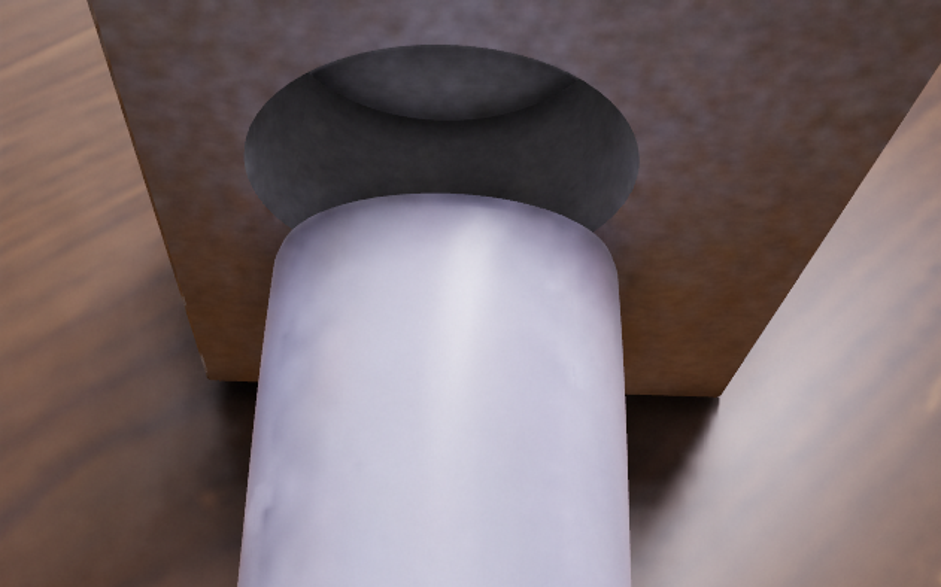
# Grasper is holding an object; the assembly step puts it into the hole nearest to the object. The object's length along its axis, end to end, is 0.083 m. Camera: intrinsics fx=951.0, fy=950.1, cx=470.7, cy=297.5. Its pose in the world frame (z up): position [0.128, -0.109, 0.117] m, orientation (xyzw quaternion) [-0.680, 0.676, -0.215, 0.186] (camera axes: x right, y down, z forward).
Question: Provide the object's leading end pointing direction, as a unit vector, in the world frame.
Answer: [0.99, -0.02, 0.13]
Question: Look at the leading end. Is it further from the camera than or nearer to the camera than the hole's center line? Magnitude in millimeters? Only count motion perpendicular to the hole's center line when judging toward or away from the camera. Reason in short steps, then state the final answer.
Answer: Leading end at (446, 263), hole at (442, 174)
Gap along the axis ≈ 3.0 mm
Pushed straight in, it lands at (447, 240)
Its miss has a component of 65.8 px further from the camera
Scale that way ≈ 6.15 px/mm
Offset = 65.8 / 6.15 = 10.7 mm
Answer: further, 10.7 mm
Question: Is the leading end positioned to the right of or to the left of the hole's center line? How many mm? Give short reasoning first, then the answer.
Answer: Leading end at (446, 263), hole at (442, 174)
Gap along the axis ≈ 3.0 mm
Pushed straight in, it lands at (447, 240)
Its miss has a component of 5.3 px to the right
Scale that way ≈ 9.89 px/mm
Offset = 5.3 / 9.89 = 0.5 mm
Answer: right, 0.5 mm
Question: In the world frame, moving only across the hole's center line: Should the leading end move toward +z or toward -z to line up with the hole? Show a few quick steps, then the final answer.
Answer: Move to the right ≈ -0.5 mm, along [0.00, -1.00, 0.01]
Move further from the camera ≈ -10.7 mm, along [0.00, -0.01, -1.00]
z: -0.5 × 0.01 + -10.7 × -1.0 = 10.7 mm
Answer: +z
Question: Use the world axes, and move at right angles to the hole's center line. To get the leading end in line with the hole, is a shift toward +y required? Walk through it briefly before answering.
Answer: Move to the right ≈ -0.5 mm, along [0.00, -1.00, 0.01]
Move further from the camera ≈ -10.7 mm, along [0.00, -0.01, -1.00]
y: -0.5 × -1.0 + -10.7 × -0.01 = 0.6 mm
Answer: yes
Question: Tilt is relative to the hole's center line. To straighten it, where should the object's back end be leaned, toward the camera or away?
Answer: It should be leaned toward the camera.
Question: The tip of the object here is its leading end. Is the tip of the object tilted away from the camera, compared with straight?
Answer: No
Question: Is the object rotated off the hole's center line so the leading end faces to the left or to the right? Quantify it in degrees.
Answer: right, 1°
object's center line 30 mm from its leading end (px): (436, 557)
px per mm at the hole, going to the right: 10.4
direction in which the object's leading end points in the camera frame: [0.02, -0.90, 0.43]
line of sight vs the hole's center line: 50°
